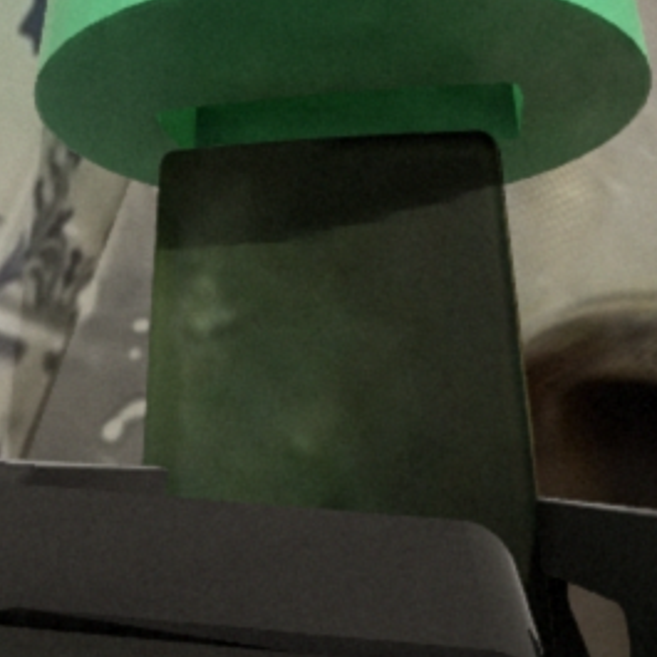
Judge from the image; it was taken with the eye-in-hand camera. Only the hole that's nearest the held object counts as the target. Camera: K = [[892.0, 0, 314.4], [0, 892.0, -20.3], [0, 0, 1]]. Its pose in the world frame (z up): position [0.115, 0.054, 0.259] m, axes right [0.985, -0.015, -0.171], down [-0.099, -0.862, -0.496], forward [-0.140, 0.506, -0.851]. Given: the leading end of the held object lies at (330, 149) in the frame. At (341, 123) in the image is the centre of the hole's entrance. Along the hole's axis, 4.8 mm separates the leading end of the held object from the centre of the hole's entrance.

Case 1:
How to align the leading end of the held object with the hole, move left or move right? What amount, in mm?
2.4 mm right

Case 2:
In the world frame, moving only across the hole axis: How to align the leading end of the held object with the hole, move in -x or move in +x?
+x

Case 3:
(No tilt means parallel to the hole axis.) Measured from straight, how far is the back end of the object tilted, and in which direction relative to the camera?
4°, away from the camera

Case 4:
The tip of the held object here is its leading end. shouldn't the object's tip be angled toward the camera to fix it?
no

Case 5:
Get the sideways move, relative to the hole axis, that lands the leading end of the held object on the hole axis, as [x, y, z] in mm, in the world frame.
[2.7, 0.0, 1.7]

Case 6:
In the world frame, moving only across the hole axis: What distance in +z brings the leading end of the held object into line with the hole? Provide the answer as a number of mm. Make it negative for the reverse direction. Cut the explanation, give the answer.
1.7

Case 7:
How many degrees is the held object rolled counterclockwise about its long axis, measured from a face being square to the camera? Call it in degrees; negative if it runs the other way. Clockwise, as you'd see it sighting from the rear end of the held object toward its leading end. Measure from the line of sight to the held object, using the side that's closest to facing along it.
8

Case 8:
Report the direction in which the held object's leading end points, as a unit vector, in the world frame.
[0.01, 1.00, 0.08]

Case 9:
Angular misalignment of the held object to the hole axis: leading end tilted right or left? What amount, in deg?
0°

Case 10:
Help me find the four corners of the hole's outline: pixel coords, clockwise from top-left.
(145, 108), (523, 76), (519, 137), (193, 162)

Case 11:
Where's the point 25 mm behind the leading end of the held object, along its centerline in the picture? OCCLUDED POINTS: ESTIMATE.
(334, 276)

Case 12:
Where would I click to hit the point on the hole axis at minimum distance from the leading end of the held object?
(342, 146)

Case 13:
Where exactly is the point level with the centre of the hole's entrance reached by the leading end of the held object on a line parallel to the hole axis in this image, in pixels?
(329, 127)
